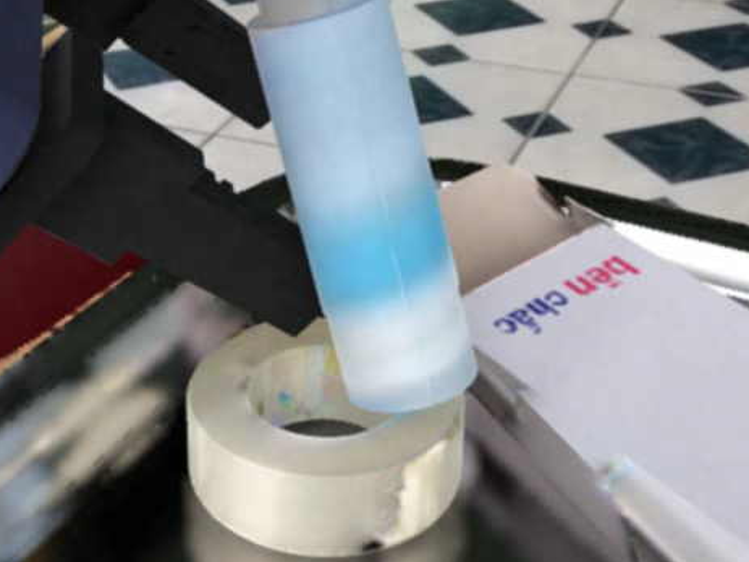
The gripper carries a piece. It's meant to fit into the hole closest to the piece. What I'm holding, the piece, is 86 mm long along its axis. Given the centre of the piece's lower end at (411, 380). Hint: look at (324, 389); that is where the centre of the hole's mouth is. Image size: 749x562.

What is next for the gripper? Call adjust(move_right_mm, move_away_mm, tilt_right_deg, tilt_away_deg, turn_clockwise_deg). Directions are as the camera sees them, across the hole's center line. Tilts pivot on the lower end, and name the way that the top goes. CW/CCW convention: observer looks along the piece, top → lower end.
adjust(-14.3, 10.0, 15, -9, 0)
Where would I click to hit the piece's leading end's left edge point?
(346, 393)
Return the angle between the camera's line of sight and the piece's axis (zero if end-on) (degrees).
65 degrees
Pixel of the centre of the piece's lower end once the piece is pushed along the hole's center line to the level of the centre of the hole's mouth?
(409, 429)
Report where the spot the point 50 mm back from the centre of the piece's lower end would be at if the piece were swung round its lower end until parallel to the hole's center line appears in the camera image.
(426, 94)
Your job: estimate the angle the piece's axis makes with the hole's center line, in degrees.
18 degrees
